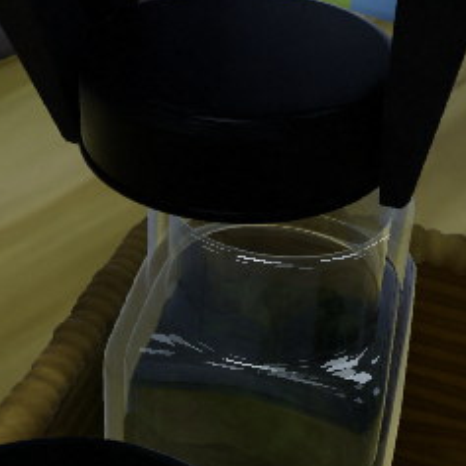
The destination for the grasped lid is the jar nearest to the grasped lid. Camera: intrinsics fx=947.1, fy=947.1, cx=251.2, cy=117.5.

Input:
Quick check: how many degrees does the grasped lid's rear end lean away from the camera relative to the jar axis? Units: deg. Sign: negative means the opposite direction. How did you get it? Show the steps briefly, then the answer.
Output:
If it were straight, the grasped lid would be seen about 61° from end-on
It's seen about 60° from end-on
Its rear end leans 61 - 60 = 1° toward the camera, so its leading end points away from the camera
=> -1

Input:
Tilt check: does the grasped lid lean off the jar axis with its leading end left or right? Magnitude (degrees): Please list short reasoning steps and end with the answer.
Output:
Leading end at (239, 134)
10 mm back along its center line: (242, 68)
If it were straight, that would be at (244, 68)
The difference has a component of 2.1 px left
At about 7.57 px/mm, that's 2.1 / 7.57 = 0.3 mm
Its rear end leans asin(0.3 / 10) = 2° that way, so its leading end points right
=> Right, 2°

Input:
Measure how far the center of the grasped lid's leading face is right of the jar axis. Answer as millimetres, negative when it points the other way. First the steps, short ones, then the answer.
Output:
Leading end at (239, 134), jar at (283, 184)
Gap along the axis ≈ 7.7 mm
Pushed straight on, it lands at (236, 181)
Its miss has a component of 47.0 px left
Scale that way ≈ 7.09 px/mm
Offset = 47.0 / 7.09 = 6.6 mm
=> -6.6

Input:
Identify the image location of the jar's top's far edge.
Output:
(285, 121)

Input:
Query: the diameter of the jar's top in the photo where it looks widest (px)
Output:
266 px

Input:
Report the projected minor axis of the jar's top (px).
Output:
142 px

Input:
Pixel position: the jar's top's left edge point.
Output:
(150, 173)

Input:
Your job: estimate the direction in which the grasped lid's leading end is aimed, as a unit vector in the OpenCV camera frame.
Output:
[-0.04, 0.88, 0.48]
